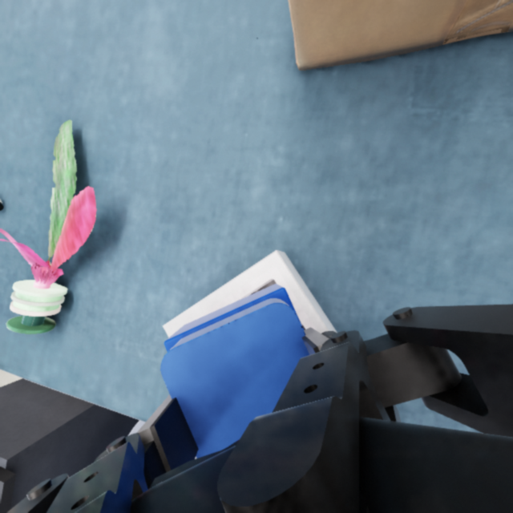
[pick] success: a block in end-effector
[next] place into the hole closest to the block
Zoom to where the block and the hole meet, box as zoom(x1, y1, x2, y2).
zoom(100, 210, 350, 460)
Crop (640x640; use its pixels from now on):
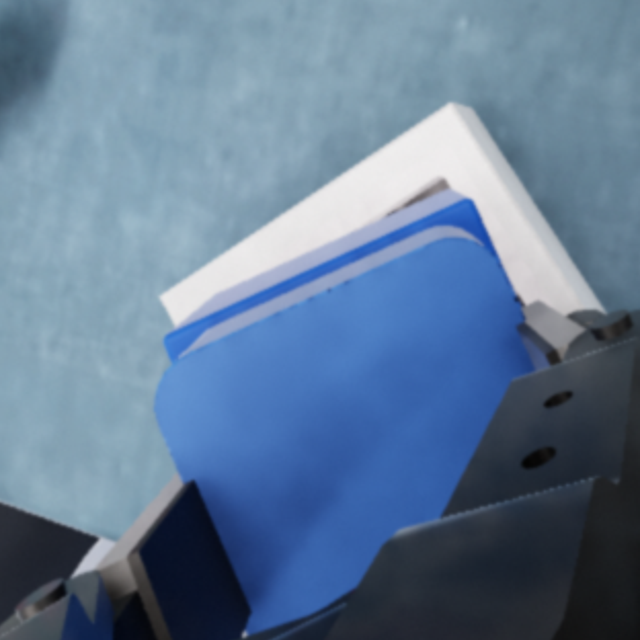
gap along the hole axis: 14 mm
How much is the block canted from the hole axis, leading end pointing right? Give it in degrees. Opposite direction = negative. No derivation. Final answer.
-15
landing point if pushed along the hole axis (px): [399, 345]
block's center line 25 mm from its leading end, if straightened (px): [355, 403]
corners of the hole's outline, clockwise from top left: [245, 300], [441, 173], [586, 400], [369, 518]
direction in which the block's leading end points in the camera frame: [-0.02, 0.06, 1.00]
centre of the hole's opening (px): [405, 347]
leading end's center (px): [386, 363]
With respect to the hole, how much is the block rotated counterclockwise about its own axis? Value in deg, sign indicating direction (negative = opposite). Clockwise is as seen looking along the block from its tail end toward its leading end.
-9
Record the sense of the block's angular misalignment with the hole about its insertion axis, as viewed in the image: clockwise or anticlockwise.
clockwise
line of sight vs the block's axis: 16 deg
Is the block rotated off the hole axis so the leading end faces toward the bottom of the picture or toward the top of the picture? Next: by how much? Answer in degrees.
2 deg down
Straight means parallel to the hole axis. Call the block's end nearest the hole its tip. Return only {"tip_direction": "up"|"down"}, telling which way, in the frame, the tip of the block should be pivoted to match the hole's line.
{"tip_direction": "up"}
